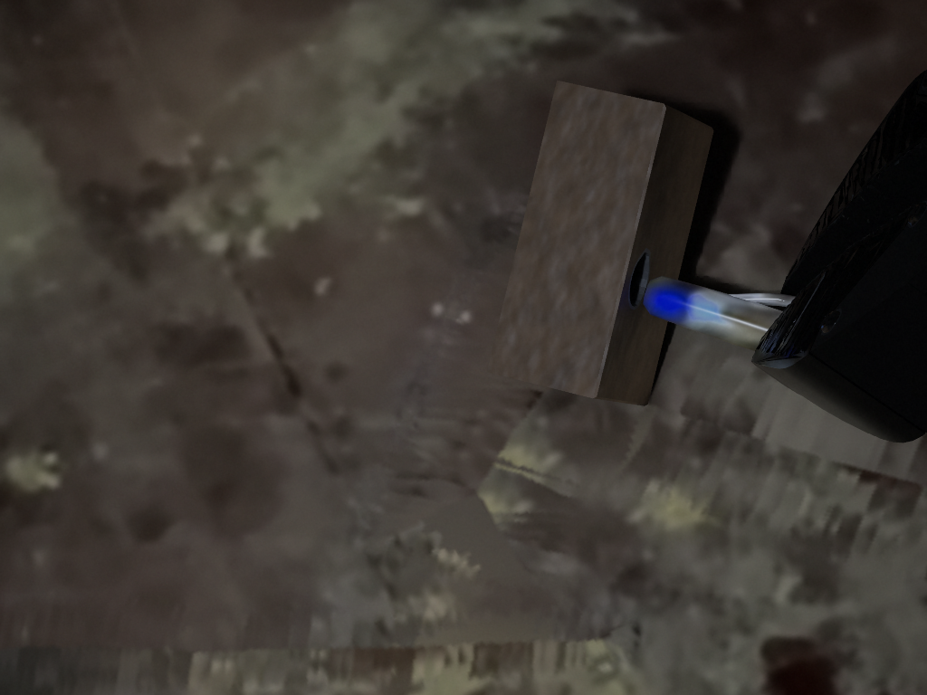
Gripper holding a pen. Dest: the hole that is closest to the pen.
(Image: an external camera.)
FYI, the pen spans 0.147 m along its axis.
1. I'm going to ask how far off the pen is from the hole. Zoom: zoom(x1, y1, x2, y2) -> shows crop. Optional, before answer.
zoom(600, 190, 840, 430)
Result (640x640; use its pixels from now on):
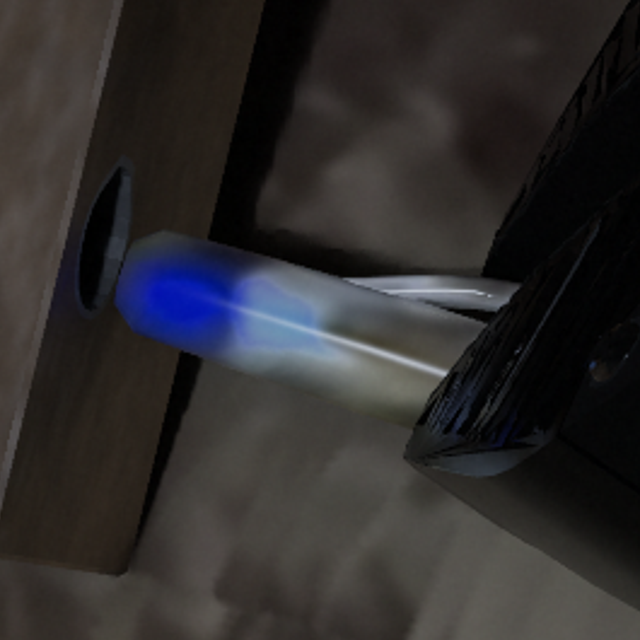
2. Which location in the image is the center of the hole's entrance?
(104, 244)
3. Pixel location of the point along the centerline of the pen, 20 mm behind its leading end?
(384, 357)
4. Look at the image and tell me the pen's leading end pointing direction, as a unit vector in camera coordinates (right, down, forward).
[-0.93, -0.31, 0.18]
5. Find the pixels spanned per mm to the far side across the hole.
3.6
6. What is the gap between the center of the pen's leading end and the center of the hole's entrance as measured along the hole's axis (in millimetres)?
1.5 mm
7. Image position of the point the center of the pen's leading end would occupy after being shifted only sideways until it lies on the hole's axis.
(124, 248)
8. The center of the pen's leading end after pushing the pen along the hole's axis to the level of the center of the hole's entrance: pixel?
(104, 267)
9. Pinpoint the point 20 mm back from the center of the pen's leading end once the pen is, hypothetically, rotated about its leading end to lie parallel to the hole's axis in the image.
(384, 334)
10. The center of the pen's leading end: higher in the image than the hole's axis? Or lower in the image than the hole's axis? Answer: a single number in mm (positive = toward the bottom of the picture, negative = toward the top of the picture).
1.7
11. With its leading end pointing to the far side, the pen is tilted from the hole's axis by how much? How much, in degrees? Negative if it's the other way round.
-8
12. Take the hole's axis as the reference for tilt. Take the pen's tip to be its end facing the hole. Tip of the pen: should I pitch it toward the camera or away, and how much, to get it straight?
Away, 8°
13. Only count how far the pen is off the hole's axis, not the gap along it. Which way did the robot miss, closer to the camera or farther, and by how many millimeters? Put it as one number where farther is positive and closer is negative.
+1.7 mm
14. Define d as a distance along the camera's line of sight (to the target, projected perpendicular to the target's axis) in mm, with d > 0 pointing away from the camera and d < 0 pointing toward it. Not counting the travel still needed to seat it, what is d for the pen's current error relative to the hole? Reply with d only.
1.7
